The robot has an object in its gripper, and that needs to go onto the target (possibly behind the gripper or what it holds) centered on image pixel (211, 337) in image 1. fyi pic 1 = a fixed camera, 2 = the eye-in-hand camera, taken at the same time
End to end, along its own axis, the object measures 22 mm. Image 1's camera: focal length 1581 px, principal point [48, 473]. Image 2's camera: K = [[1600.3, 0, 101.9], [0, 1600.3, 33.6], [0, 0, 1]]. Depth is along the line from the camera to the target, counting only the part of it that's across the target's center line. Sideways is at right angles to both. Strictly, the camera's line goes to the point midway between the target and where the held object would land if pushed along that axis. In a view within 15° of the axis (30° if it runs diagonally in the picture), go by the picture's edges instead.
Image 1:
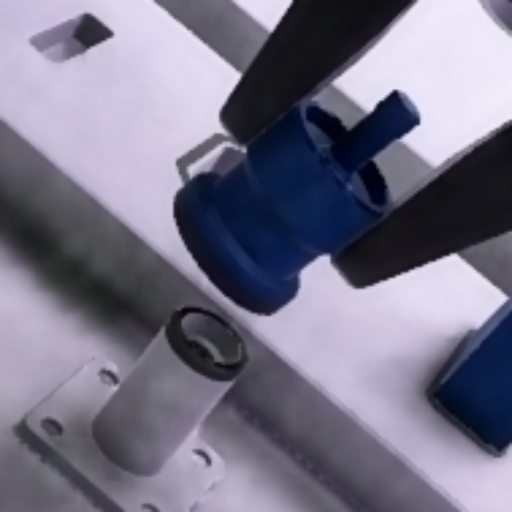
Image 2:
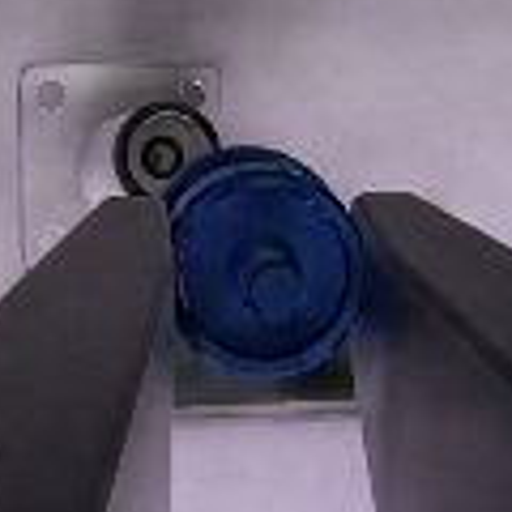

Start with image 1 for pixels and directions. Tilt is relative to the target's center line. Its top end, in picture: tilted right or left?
right

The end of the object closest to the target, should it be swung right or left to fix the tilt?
It should be swung right.

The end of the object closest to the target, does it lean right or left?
It leans left.

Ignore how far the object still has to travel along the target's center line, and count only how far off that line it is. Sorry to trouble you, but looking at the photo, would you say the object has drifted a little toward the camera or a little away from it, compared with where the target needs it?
away

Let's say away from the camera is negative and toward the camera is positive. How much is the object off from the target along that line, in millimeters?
-7.2 mm

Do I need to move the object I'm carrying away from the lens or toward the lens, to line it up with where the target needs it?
I need to move it toward the lens.

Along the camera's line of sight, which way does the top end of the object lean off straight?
Away from the camera

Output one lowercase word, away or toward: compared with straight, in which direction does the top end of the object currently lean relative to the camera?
away

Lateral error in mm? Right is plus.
-3.8 mm
